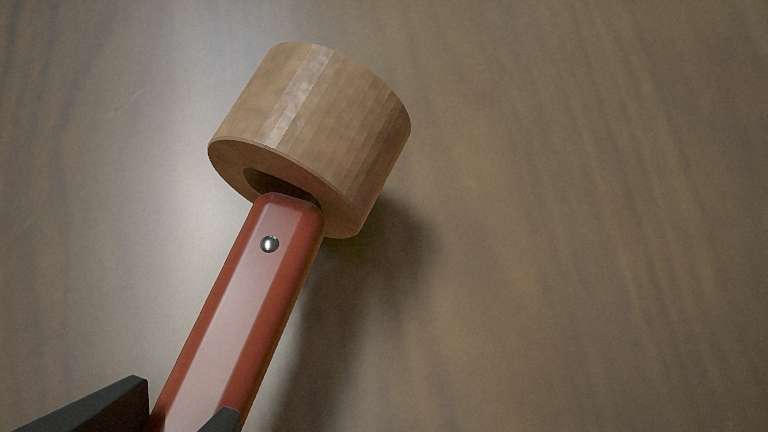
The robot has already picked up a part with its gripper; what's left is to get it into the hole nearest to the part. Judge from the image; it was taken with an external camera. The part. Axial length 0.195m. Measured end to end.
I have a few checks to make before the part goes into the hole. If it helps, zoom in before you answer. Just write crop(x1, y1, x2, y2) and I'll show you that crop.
crop(80, 30, 480, 430)
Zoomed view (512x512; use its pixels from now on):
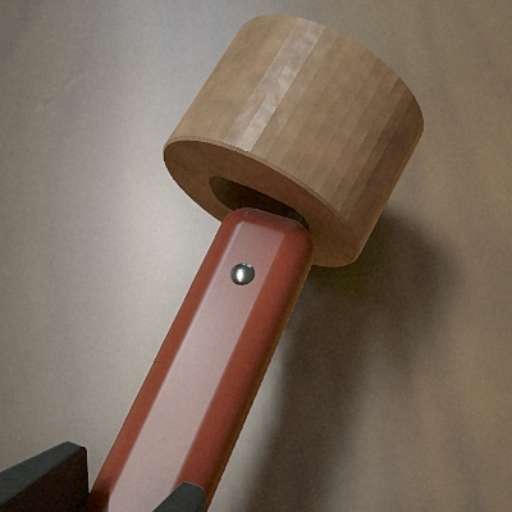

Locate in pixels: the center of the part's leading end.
[277, 221]

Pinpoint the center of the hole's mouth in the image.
[259, 207]

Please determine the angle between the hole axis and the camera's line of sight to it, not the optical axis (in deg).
70°

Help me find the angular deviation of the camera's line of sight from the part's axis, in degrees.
64°

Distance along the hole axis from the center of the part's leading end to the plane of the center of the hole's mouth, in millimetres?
1 mm

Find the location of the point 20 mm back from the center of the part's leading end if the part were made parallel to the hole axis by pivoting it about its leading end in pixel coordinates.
[222, 318]

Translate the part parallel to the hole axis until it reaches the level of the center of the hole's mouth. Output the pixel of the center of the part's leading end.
[280, 215]

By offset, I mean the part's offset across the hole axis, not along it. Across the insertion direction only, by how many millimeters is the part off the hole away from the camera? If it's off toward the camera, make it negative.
-2 mm

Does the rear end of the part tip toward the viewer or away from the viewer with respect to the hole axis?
Toward

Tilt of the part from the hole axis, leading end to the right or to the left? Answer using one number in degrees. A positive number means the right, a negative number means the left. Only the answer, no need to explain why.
-5

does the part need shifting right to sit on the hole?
no
